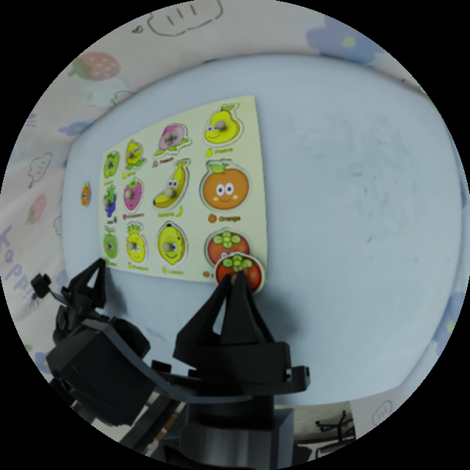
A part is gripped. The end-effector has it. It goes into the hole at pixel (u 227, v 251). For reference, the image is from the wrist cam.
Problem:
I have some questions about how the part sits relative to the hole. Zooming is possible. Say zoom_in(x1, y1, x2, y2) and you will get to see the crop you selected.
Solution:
zoom_in(180, 190, 320, 330)
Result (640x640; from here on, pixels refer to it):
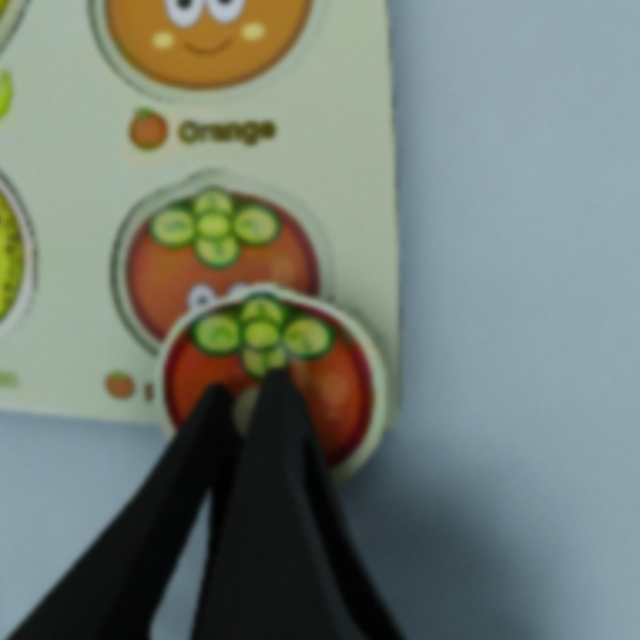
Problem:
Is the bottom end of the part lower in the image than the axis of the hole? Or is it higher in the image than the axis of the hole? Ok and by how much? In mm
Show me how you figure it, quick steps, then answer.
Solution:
Leading end at (269, 390), hole at (218, 279)
Gap along the axis ≈ 8.0 mm
Pushed straight in, it lands at (277, 379)
Its miss has a component of 96.5 px down in the image
Scale that way ≈ 4.22 px/mm
Offset = 96.5 / 4.22 = 22.9 mm
Answer: lower, 22.9 mm
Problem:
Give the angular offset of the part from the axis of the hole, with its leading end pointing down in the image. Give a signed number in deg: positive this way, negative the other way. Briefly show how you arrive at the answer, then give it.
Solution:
Leading end at (269, 390)
10 mm back along its center line: (254, 400)
If it were straight, that would be at (257, 405)
The difference has a component of 4.8 px up in the image
At about 4.48 px/mm, that's 4.8 / 4.48 = 1.1 mm
Its rear end leans asin(1.1 / 10) = 6° that way, so its leading end points down in the image
Answer: 6
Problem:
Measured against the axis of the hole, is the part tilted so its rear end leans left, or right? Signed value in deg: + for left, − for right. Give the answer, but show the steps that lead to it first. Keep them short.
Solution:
Leading end at (269, 390)
10 mm back along its center line: (254, 400)
If it were straight, that would be at (257, 405)
The difference has a component of 3.7 px left
At about 4.66 px/mm, that's 3.7 / 4.66 = 0.8 mm
Its rear end leans asin(0.8 / 10) = 5° that way, so its leading end points right
Answer: 5
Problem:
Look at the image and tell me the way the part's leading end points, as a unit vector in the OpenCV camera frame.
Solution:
[0.33, 0.03, 0.94]
